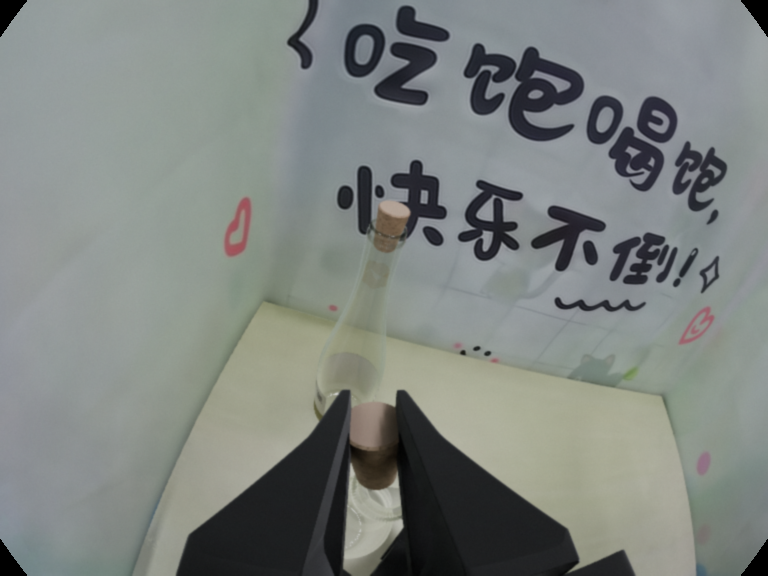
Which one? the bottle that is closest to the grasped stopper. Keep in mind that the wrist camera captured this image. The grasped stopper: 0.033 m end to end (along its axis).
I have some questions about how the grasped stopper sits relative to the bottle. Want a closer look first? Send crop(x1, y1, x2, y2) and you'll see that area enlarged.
crop(300, 380, 440, 520)
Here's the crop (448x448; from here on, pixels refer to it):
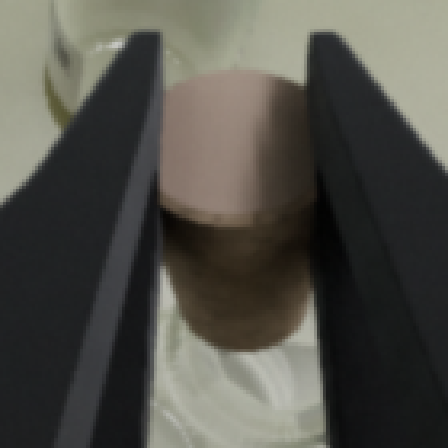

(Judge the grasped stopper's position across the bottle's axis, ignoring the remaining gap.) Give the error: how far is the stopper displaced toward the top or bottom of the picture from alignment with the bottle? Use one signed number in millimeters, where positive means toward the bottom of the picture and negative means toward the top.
-3.2 mm

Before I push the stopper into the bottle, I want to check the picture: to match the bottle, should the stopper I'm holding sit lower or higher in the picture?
lower
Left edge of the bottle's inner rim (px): (210,332)
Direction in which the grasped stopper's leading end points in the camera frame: [0.01, 0.91, 0.41]
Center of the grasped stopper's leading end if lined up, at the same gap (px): (304,327)

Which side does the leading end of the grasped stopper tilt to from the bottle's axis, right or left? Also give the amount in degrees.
12.6° right
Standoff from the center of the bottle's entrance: 6.5 mm

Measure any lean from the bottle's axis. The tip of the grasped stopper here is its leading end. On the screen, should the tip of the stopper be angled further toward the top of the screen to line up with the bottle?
Yes

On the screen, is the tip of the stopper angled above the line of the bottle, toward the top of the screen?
No
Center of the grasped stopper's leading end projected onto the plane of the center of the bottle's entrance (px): (234,312)
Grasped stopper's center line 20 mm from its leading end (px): (239,212)
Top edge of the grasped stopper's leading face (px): (245,250)
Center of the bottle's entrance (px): (292,336)
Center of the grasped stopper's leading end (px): (244,301)
